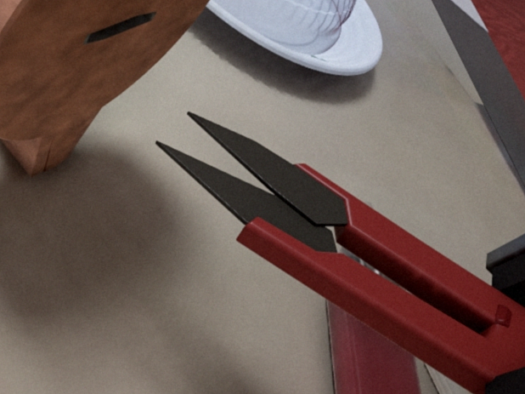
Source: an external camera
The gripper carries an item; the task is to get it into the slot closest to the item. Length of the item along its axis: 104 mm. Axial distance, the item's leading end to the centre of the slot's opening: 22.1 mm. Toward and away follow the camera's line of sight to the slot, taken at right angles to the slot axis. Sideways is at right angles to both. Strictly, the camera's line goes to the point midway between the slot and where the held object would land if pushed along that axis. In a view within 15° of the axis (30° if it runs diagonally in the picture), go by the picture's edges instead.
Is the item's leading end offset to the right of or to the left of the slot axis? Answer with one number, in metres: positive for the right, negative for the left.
-0.006
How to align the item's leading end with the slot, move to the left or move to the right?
right
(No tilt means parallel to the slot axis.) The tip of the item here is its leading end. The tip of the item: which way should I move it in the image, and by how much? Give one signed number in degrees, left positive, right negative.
-14°
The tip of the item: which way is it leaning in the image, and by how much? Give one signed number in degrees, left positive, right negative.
14°
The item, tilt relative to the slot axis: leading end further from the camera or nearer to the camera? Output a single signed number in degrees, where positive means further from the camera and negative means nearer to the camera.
1
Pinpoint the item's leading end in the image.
(172, 126)
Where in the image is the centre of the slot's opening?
(121, 26)
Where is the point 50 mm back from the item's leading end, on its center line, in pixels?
(415, 285)
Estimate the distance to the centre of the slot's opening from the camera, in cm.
11.7 cm
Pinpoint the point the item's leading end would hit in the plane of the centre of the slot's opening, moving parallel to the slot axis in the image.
(100, 49)
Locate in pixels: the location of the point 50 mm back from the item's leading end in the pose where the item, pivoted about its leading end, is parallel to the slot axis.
(366, 336)
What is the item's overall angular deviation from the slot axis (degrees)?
14 deg
